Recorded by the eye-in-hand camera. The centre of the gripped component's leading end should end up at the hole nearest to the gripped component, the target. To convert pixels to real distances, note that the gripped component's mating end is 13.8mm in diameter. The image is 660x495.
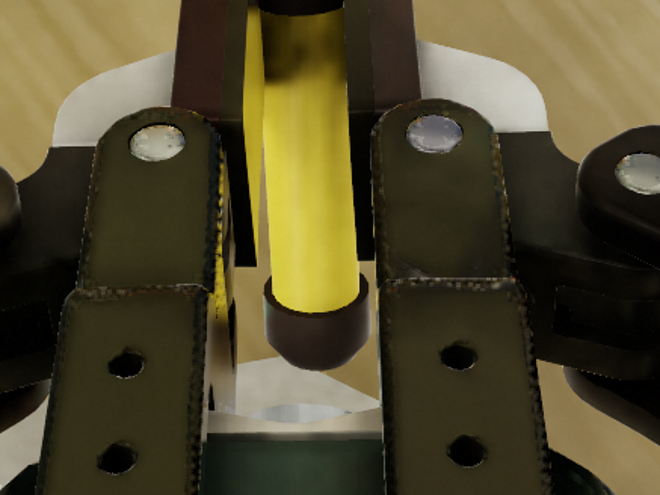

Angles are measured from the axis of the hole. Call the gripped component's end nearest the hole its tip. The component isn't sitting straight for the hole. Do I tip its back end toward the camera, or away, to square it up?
Away
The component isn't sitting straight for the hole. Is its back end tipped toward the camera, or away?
Toward
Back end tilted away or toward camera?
toward
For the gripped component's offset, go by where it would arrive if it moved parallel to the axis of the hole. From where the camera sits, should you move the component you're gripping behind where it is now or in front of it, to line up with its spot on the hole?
In front
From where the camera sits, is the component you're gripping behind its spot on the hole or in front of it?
Behind
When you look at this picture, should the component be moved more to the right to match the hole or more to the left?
left
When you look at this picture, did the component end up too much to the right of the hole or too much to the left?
right
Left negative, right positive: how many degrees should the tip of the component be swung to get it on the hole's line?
-3.1°
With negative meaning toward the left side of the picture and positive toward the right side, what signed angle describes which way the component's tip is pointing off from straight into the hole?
+3.1°
